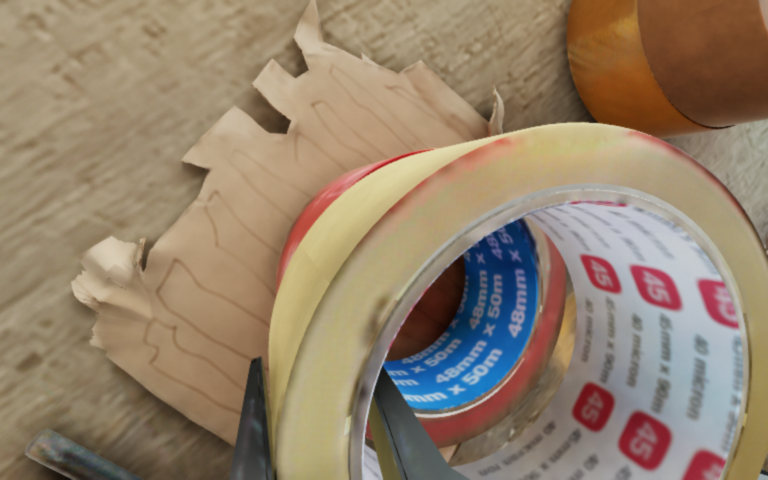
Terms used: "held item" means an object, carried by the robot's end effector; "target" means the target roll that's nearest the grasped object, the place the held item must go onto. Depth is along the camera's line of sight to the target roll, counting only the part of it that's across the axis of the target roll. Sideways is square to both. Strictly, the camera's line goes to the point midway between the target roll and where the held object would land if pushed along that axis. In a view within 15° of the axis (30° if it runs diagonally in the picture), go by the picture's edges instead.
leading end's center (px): (459, 336)
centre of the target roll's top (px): (449, 301)
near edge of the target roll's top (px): (312, 238)
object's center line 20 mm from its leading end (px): (499, 365)
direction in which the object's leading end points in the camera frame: [-0.28, -0.11, 0.95]
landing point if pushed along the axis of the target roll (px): (420, 315)
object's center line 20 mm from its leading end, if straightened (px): (505, 360)
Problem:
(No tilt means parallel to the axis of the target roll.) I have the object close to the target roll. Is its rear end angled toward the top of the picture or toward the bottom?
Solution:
Bottom
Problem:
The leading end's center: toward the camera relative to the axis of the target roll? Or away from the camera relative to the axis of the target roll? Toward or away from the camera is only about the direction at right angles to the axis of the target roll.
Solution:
toward
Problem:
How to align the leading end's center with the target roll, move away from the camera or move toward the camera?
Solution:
away
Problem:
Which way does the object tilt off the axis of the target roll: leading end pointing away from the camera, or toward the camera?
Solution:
away
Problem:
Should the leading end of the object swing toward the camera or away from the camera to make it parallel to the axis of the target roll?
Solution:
toward
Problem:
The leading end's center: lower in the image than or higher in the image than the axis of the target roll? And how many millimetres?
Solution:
lower, 8.2 mm
